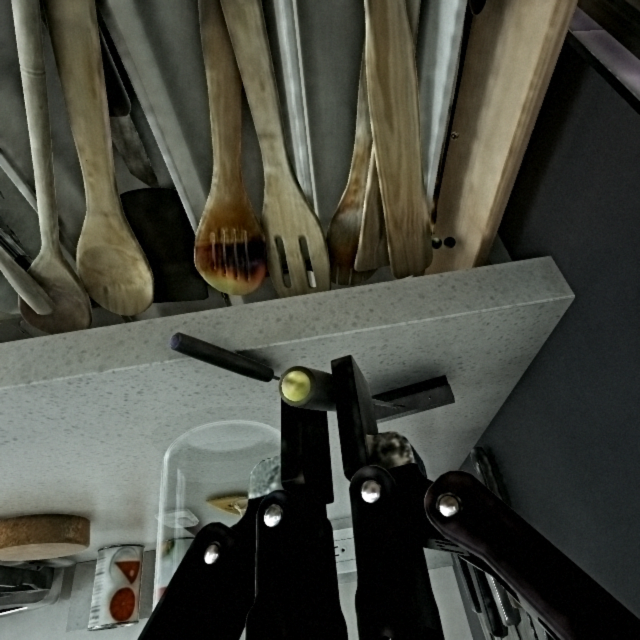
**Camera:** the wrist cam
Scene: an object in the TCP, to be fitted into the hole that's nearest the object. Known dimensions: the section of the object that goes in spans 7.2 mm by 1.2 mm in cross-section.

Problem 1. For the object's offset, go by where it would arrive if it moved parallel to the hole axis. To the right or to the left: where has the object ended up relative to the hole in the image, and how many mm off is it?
To the right, 2.7 mm
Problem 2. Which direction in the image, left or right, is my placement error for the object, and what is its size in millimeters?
Right, 2.7 mm
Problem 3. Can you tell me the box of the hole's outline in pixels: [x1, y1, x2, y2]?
[392, 404, 402, 408]
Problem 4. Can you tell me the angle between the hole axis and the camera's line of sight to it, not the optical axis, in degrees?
9
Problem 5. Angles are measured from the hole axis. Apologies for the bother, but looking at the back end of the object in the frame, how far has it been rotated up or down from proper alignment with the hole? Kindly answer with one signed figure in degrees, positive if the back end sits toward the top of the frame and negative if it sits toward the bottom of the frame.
-3°
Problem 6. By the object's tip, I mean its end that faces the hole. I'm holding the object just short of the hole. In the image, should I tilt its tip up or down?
Down
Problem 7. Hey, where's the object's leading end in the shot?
(400, 407)
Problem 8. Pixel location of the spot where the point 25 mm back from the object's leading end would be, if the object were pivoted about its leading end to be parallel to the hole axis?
(396, 404)
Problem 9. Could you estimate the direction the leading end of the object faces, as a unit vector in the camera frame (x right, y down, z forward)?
[0.30, 0.21, 0.93]
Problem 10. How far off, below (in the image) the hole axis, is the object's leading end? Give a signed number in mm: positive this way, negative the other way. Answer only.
0.7
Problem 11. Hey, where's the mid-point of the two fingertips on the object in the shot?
(324, 381)
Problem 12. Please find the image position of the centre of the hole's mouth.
(397, 406)
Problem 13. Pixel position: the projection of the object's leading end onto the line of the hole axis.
(397, 406)
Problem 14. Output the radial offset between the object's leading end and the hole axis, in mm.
2.8
